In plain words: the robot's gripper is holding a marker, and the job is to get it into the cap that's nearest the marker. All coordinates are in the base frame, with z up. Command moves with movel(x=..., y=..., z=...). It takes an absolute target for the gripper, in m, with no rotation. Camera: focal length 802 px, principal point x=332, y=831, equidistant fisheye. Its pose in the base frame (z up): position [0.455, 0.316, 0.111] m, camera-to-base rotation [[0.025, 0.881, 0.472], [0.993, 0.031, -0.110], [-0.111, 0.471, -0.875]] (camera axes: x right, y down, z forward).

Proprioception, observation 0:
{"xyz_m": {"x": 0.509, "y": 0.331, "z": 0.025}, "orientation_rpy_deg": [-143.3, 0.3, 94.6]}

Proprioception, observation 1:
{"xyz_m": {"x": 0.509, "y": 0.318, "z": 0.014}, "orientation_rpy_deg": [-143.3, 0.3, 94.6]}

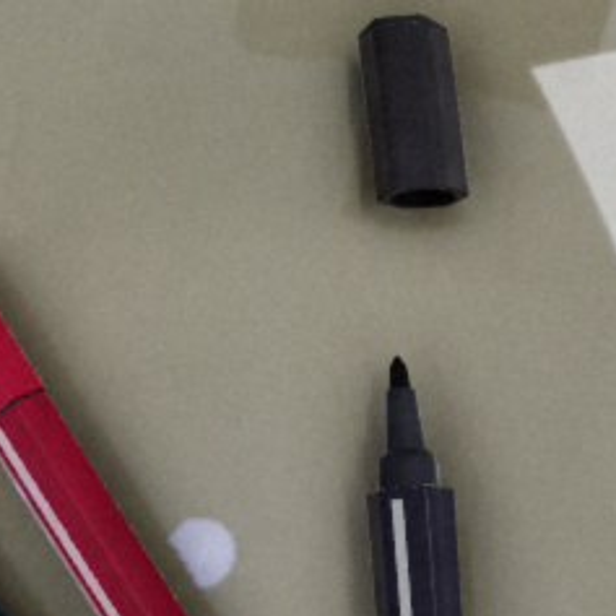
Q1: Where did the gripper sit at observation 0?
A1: {"x": 0.509, "y": 0.331, "z": 0.025}
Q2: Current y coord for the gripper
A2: 0.318
